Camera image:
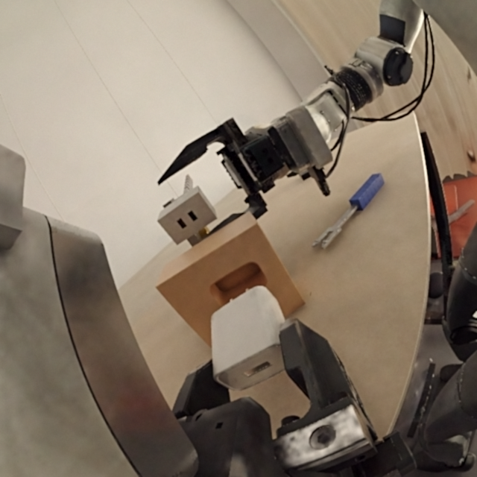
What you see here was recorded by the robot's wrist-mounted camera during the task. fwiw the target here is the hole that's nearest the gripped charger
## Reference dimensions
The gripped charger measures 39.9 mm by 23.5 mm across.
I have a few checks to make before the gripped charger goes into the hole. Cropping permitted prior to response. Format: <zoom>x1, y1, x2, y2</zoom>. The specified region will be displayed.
<zoom>160, 230, 340, 410</zoom>
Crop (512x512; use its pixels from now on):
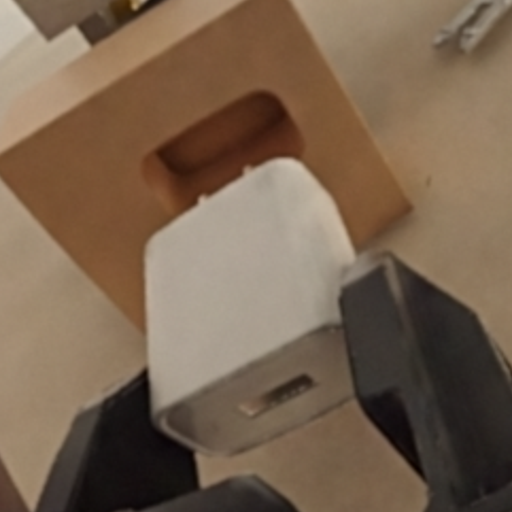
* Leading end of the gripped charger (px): [230, 186]
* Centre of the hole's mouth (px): [223, 158]
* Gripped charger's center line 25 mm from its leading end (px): [245, 258]
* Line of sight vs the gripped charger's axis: 38°
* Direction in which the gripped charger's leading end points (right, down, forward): [-0.11, -0.39, 0.91]
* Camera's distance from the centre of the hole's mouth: 18.2 cm
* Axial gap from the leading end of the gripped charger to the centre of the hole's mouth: 23.0 mm
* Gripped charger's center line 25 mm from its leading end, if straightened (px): [244, 249]
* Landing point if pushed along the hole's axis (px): [220, 141]
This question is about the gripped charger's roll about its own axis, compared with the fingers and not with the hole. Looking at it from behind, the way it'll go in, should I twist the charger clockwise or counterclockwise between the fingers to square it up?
clockwise
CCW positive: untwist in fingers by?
-4°
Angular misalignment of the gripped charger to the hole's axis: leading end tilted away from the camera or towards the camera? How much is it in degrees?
6° towards
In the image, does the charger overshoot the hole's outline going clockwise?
No.
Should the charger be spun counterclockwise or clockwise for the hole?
Clockwise
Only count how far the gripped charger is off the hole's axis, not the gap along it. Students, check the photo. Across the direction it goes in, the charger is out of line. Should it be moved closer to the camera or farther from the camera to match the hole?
Farther
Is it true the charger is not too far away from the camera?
Yes
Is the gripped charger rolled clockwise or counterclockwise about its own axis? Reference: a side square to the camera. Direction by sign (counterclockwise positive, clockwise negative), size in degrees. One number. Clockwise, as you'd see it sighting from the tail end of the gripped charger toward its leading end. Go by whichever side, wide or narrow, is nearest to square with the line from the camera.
+27
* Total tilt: 6°
